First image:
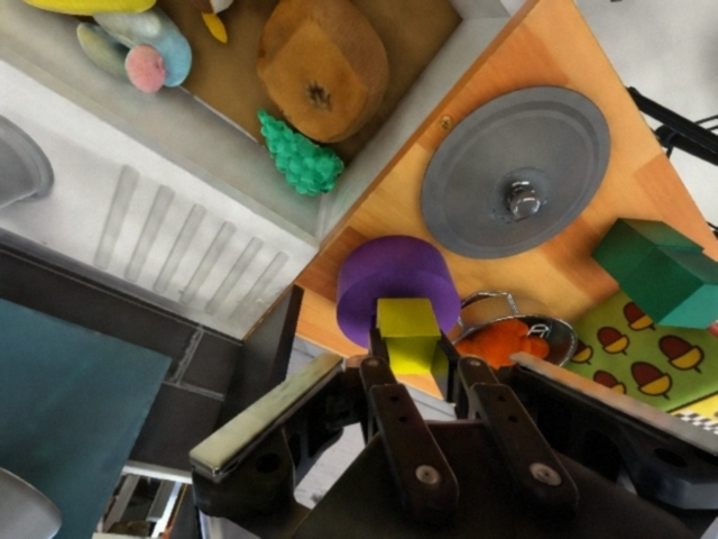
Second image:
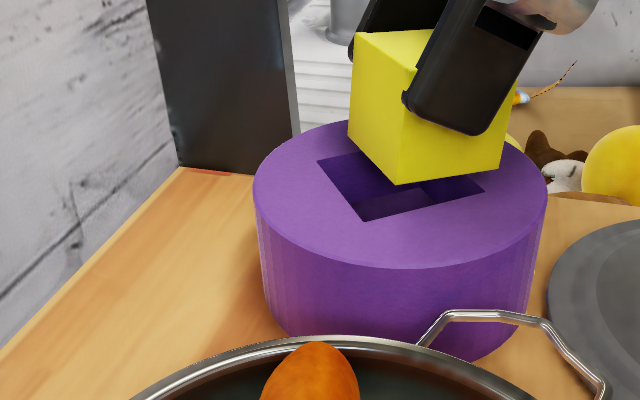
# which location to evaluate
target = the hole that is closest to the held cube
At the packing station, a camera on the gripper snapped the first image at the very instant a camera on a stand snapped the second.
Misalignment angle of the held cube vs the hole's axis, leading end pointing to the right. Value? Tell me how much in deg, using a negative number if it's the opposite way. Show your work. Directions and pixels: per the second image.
Leading end at (419, 151)
10 mm back along its center line: (424, 116)
If it were straight, that would be at (421, 116)
The difference has a component of 3.0 px to the right
At about 3.97 px/mm, that's 3.0 / 3.97 = 0.8 mm
Its rear end leans asin(0.8 / 10) = 5° that way, so its leading end points to the left
=> -5
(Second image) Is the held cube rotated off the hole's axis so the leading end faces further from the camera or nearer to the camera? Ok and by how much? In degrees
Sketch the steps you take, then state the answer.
If it were straight, the held cube would be seen about 62° from end-on
It's seen about 64° from end-on
Its rear end leans 64 - 62 = 2° further from the camera, so its leading end points nearer to the camera
=> Nearer, 2°
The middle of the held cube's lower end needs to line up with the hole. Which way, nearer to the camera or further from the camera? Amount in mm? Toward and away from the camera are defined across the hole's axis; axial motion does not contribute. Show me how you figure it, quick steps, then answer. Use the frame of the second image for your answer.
The second image: leading end at (419, 151), hole at (396, 175)
The first image: leading end at (401, 317), hole at (398, 317)
Let g be the gap along the axis, d the offset away from the second image's camera, and s the offset to the right in the second image
s ≈ 5.9 mm
In the second image it looks 6.5 mm out along the axis: 0.86 g + 0.51 d - 0.01 s = 6.5
In the first image it looks 0.4 mm out along the axis: 0.76 g - 0.42 d - 0.5 s = 0.4
Solving: g = 6.0 mm, d = 2.8 mm
=> Nearer, 2.8 mm
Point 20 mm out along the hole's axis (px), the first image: (402, 343)
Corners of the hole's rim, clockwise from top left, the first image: (373, 297), (429, 297), (420, 334), (370, 334)
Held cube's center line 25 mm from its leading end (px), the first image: (407, 351)
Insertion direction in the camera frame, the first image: [-0.01, -0.64, 0.77]
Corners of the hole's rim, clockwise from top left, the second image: (315, 160), (422, 137), (486, 191), (363, 222)
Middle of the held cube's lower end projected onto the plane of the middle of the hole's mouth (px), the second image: (418, 171)
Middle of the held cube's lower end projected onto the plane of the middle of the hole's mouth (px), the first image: (399, 309)
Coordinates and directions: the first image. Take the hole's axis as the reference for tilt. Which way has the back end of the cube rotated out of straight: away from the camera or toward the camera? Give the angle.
Toward the camera, 4°
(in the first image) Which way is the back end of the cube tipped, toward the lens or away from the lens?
Toward the lens
